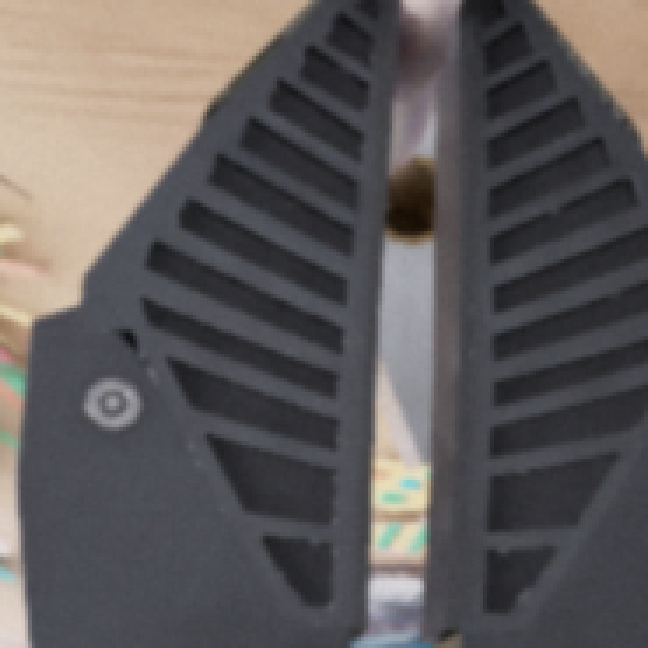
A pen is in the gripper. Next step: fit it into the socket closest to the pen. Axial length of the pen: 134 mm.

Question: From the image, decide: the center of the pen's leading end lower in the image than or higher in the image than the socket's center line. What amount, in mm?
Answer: 3.6 mm higher
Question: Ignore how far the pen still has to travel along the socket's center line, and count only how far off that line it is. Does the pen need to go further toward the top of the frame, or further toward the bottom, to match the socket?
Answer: Further toward the bottom
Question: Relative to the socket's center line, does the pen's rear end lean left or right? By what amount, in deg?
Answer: 0 deg
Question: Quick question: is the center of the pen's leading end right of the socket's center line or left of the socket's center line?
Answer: Left
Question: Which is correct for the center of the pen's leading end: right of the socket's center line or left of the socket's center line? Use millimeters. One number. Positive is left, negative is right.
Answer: 3.0
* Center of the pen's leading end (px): [393, 169]
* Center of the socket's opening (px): [411, 199]
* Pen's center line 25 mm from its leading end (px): [403, 123]
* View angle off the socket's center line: 13 deg
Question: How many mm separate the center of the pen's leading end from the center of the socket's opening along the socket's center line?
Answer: Unclear when looking along the axis: probably 0 to 19 mm. A look from the side would settle it.
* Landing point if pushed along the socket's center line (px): [391, 175]
